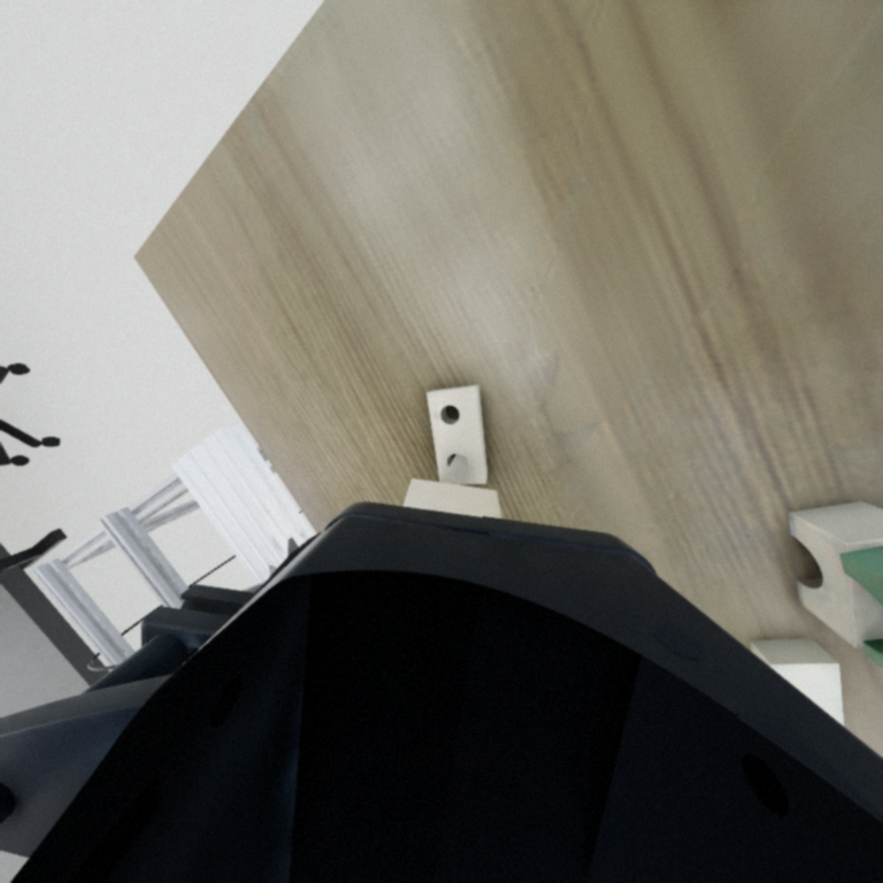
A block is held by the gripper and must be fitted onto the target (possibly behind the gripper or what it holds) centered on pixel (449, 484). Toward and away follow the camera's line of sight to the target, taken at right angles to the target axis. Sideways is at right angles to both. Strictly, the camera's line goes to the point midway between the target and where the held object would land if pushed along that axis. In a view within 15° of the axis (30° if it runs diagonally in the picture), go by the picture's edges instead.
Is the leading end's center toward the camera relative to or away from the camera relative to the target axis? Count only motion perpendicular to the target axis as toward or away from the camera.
Toward
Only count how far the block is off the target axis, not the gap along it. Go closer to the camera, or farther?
Farther.
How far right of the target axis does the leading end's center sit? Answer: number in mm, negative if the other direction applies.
5.1
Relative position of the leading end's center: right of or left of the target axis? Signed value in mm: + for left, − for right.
-5.1
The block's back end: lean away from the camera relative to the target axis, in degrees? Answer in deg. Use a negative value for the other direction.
5
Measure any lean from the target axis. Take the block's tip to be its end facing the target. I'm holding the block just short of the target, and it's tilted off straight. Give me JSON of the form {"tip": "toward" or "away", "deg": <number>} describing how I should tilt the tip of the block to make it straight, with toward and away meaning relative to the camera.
{"tip": "away", "deg": 5}
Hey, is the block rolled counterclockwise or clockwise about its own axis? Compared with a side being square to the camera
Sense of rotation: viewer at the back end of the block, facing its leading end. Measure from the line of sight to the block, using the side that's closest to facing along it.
Clockwise
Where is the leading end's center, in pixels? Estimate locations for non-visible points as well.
(449, 516)
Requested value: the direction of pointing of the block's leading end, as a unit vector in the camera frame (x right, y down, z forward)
[0.07, -0.41, 0.91]
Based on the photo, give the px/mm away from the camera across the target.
1.8
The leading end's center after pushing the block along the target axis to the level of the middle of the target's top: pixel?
(463, 478)
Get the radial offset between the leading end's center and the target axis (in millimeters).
8.2
